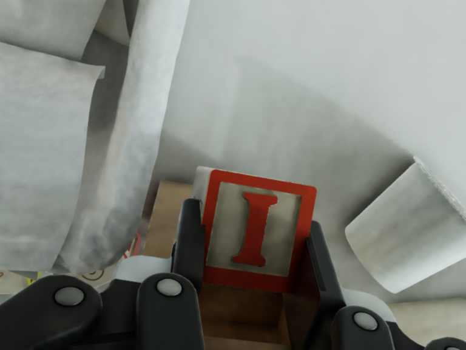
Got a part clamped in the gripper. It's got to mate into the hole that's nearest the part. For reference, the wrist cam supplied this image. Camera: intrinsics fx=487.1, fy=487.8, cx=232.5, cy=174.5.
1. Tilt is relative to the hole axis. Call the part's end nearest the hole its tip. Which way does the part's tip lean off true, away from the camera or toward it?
Toward
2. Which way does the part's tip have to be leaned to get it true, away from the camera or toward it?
Away
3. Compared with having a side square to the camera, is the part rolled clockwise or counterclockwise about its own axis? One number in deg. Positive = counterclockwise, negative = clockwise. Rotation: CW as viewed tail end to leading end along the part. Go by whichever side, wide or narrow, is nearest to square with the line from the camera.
+14
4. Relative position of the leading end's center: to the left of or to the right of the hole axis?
left
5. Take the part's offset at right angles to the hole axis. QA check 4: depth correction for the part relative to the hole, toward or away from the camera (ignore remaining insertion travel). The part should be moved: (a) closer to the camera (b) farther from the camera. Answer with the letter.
a
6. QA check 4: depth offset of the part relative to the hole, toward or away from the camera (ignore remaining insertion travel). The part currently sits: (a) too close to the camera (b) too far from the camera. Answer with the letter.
b
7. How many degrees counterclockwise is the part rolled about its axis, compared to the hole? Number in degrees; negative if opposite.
+6
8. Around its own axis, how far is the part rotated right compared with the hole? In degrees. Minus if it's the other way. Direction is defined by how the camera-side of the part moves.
+6
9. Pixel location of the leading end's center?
(234, 274)
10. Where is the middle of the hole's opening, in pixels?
(246, 305)
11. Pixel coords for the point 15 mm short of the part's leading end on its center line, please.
(243, 223)
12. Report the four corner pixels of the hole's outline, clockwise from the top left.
(195, 271), (288, 282), (306, 347), (192, 334)
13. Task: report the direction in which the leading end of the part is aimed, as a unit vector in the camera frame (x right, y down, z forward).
[-0.17, 0.98, 0.01]
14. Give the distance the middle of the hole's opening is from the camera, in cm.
14.6 cm
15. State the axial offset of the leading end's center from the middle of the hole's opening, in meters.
0.0066
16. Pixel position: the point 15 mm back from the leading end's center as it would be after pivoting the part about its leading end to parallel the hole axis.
(243, 228)
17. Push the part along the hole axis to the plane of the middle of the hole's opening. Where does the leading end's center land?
(230, 293)
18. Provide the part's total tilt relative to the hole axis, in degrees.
18
